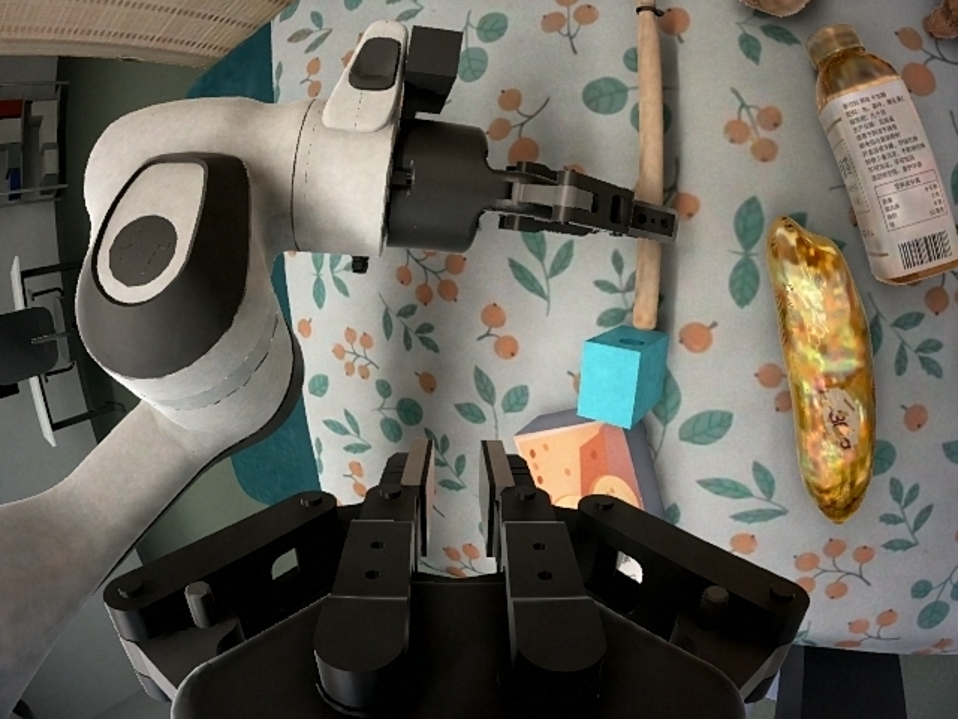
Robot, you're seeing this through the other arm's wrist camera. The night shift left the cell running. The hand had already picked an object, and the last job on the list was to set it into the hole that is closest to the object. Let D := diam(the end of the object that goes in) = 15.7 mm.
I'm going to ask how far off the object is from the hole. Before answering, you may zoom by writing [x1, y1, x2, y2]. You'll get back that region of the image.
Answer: [570, 210, 720, 360]
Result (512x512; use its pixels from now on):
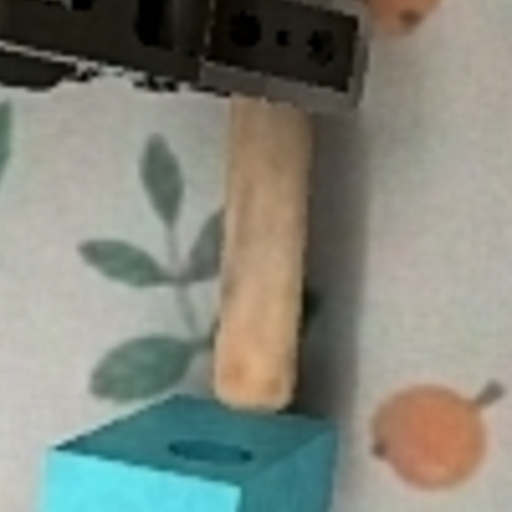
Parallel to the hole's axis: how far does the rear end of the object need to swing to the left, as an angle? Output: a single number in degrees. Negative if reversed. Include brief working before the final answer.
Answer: Leading end at x=251, y=410
50 mm back along its center line: x=268, y=153
If it were straight, that would be at x=274, y=154
The difference has a component of 5.8 px to the left
At about 5.2 px/mm, that's 5.8 / 5.2 = 1.1 mm
Its rear end leans asin(1.1 / 50) = 1° that way, so its leading end points to the right
Answer: -1
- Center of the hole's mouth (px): x=210, y=452
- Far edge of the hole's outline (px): x=212, y=442
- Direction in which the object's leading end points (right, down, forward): [0.00, 0.96, 0.29]
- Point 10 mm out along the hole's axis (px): x=215, y=402
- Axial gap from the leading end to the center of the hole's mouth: 9.0 mm
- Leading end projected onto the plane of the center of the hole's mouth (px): x=247, y=455
